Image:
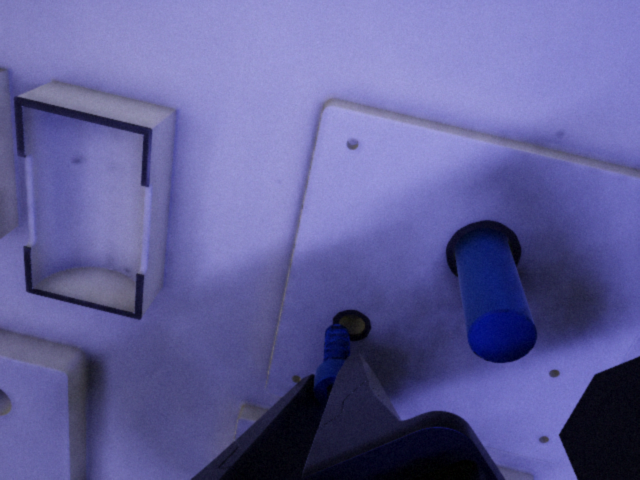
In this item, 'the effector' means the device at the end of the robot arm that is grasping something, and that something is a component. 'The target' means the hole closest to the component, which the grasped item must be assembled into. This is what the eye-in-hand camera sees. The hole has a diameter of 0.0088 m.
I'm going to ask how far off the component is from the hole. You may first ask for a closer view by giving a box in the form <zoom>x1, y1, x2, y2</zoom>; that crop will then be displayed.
<zoom>280, 280, 390, 390</zoom>
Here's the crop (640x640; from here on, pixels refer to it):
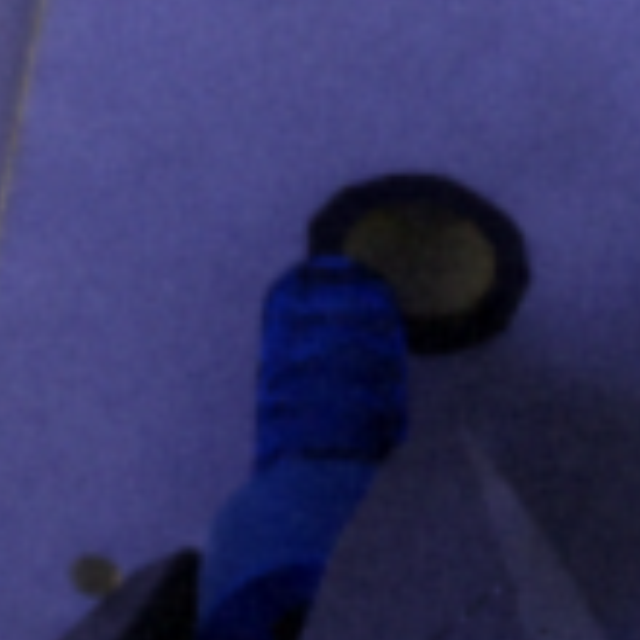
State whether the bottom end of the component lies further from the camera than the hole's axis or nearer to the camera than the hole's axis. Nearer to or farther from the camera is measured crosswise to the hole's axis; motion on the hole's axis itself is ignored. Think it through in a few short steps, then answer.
Leading end at (334, 316), hole at (417, 264)
Gap along the axis ≈ 3.4 mm
Pushed straight in, it lands at (340, 280)
Its miss has a component of 27.4 px further from the camera
Scale that way ≈ 14.06 px/mm
Offset = 27.4 / 14.06 = 1.9 mm
Final answer: Further
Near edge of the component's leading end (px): (342, 255)
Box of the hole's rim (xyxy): [340, 201, 493, 327]
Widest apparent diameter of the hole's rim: 153 px
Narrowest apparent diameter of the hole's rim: 124 px
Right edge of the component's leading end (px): (407, 324)
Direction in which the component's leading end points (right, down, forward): [0.04, -0.46, 0.89]
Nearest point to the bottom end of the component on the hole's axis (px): (412, 300)
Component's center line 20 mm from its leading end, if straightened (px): (294, 553)
